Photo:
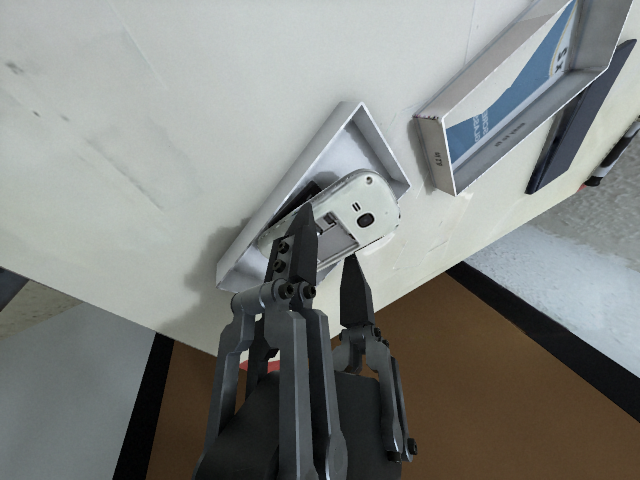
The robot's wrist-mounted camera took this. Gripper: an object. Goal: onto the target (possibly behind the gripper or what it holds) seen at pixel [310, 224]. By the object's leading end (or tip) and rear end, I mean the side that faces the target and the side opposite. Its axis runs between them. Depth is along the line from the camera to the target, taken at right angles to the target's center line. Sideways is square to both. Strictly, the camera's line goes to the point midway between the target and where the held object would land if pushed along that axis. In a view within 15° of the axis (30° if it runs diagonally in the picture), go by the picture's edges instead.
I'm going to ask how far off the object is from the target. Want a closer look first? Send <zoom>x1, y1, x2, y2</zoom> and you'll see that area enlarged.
<zoom>240, 110, 470, 340</zoom>
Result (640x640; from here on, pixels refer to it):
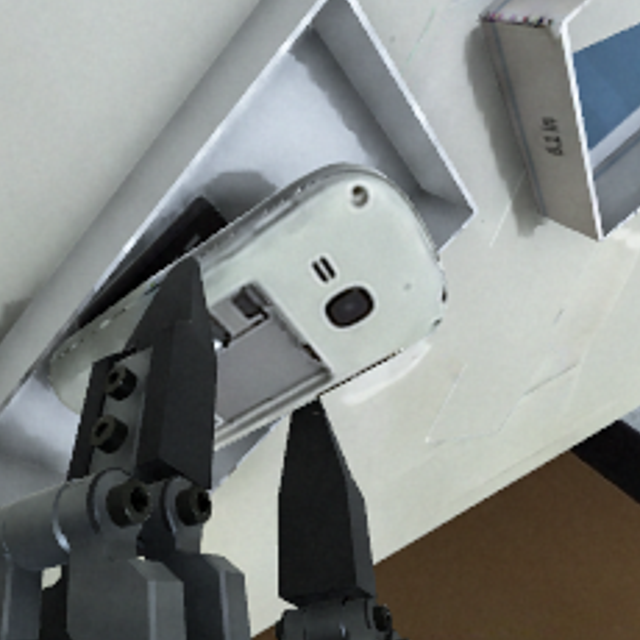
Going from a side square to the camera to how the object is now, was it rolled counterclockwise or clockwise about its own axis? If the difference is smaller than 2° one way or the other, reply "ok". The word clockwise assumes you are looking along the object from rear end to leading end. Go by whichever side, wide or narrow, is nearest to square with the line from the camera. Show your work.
Across its leading end, its midline runs from (108, 407) to (410, 217)
Square to the camera, that would run from (70, 369) to (422, 275)
So it's rolled about 22° counterclockwise
Answer: Counterclockwise
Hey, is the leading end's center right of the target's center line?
Yes
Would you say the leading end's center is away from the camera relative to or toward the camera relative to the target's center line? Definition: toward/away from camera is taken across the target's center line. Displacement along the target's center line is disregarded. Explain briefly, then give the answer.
Leading end at (242, 323), target at (197, 318)
Gap along the axis ≈ 18.1 mm
Pushed straight on, it lands at (219, 293)
Its miss has a component of 6.8 px toward the camera
Scale that way ≈ 2.63 px/mm
Offset = 6.8 / 2.63 = 2.6 mm
Answer: Toward
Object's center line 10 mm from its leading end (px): (249, 346)
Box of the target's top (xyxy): [74, 199, 301, 411]
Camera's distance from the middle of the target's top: 16.4 cm
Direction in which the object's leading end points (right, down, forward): [-0.14, -0.69, 0.71]
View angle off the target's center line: 36°
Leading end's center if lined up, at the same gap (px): (218, 349)
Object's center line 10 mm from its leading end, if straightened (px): (257, 341)
